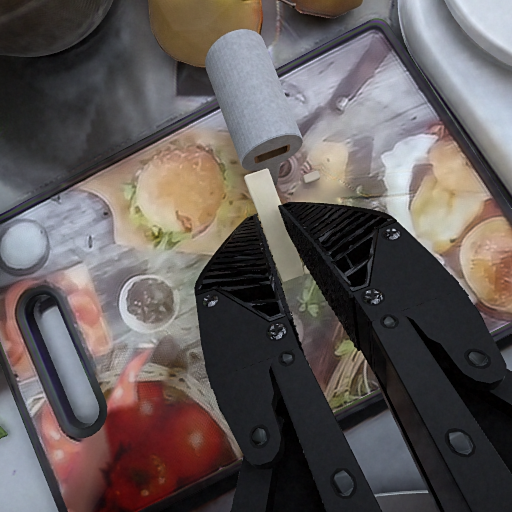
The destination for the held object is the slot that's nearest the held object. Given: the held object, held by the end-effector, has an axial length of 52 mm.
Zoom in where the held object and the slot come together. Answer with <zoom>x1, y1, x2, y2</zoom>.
<zoom>150, 130, 330, 310</zoom>
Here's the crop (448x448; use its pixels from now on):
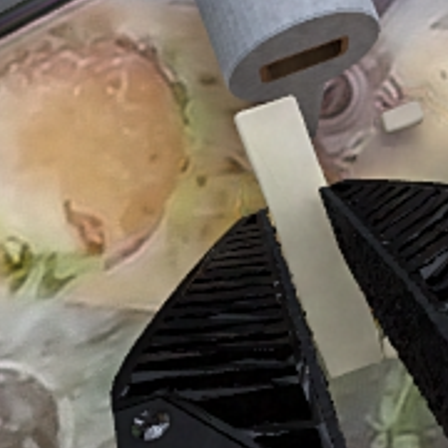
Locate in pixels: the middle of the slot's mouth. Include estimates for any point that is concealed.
[304, 60]
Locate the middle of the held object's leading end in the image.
[262, 104]
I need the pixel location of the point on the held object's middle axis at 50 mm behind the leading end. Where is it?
[352, 358]
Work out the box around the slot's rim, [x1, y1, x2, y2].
[265, 37, 342, 81]
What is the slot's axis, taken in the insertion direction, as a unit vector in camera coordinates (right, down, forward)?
[-0.34, -0.93, 0.12]
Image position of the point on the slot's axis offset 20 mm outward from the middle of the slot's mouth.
[342, 159]
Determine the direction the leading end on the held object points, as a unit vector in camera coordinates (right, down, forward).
[-0.34, -0.92, -0.18]
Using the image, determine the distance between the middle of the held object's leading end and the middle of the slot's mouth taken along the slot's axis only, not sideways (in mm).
6.1 mm
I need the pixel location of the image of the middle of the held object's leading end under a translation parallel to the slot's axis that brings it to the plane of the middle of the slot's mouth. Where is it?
[251, 73]
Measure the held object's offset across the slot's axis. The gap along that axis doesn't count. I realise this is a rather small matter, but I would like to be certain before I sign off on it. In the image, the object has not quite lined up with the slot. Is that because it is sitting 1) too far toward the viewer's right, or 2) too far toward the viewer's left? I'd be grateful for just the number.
2
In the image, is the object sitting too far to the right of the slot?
No
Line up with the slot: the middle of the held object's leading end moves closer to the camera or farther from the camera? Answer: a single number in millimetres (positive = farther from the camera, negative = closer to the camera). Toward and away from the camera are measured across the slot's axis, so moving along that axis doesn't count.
3.8
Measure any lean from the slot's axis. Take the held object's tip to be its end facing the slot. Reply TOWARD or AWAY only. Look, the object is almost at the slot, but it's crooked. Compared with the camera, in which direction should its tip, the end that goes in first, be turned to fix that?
AWAY
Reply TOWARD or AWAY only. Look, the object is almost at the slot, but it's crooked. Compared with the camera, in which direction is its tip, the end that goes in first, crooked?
TOWARD
